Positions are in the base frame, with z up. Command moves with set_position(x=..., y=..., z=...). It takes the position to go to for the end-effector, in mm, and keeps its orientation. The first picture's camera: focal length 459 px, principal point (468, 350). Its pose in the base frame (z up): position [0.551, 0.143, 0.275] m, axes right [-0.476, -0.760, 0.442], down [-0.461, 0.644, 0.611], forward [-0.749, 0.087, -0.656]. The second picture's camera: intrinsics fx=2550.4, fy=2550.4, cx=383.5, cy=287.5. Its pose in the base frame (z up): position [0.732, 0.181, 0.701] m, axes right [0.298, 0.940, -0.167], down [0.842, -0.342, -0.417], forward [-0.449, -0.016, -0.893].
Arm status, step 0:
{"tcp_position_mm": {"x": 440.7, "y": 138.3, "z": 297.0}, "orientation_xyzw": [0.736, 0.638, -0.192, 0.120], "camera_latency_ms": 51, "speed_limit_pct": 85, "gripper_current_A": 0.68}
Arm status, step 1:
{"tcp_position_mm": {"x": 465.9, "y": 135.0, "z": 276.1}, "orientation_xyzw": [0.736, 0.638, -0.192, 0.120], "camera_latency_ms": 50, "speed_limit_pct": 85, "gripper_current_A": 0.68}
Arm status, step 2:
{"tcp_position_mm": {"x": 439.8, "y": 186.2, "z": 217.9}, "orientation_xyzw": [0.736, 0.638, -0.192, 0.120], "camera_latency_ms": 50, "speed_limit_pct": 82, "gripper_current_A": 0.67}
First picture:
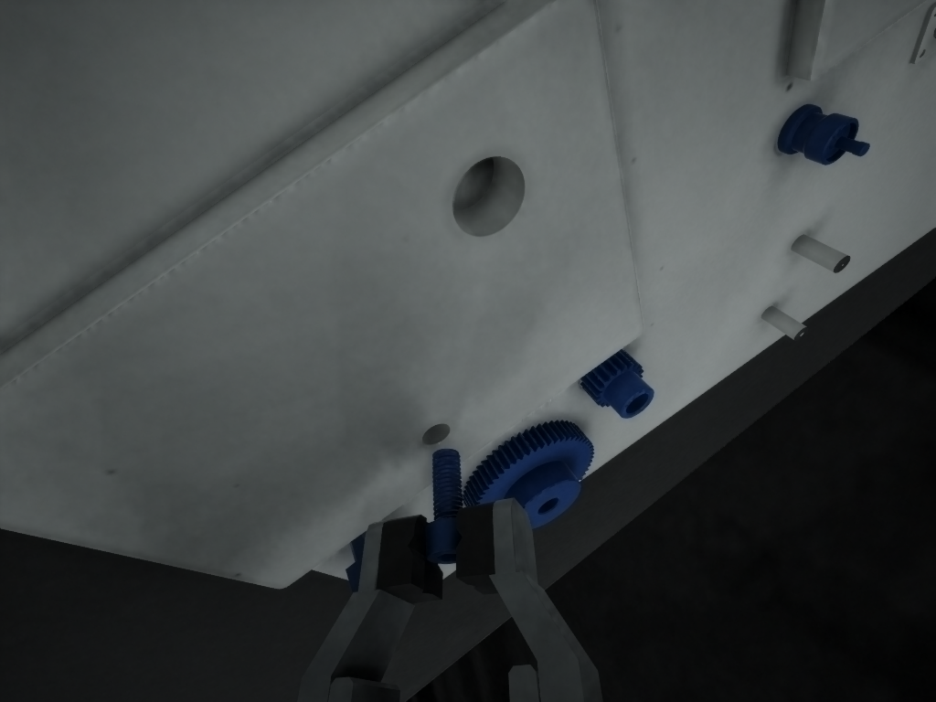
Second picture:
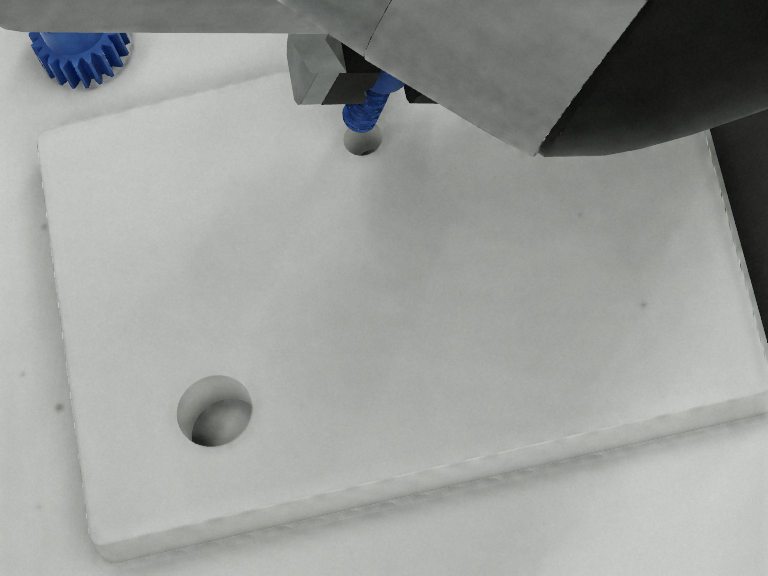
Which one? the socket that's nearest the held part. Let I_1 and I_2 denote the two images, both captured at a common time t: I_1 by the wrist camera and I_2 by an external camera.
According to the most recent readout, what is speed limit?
82%
